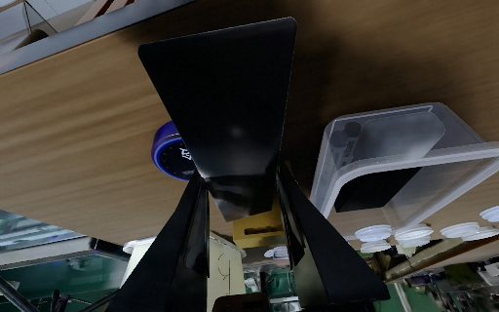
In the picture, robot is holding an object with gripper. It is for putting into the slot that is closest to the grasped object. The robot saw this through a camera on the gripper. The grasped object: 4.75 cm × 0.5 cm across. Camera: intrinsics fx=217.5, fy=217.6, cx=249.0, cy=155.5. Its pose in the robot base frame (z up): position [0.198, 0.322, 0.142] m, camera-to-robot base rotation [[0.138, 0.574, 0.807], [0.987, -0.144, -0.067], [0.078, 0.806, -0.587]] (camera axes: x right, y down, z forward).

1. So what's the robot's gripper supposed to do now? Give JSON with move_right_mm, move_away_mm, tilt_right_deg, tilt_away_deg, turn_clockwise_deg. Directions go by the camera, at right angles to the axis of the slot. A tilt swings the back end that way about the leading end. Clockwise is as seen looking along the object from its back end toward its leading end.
{"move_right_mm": 14.7, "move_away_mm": -17.6, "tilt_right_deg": -4, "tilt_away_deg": 5, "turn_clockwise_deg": 10}

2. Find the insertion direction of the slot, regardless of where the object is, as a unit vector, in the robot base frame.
[1.00, 0.00, 0.00]

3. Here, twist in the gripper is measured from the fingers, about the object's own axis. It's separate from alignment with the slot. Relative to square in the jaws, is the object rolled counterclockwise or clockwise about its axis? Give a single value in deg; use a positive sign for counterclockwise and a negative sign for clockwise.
10

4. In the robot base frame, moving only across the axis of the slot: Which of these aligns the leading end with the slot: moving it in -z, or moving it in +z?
+z

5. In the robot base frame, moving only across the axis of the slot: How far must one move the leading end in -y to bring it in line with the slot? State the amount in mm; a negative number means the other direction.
-17.9

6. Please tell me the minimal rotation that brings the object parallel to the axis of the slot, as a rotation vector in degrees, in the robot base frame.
[0, -4, 5]

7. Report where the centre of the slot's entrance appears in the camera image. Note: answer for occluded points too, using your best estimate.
(268, 229)

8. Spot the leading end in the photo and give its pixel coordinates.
(248, 214)

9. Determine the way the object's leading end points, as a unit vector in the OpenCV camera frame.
[0.04, 0.52, 0.85]

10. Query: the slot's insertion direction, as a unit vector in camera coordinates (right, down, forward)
[0.14, 0.57, 0.81]

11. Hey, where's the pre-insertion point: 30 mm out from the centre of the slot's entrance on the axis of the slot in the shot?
(266, 218)

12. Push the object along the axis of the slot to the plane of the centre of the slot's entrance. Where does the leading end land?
(249, 217)
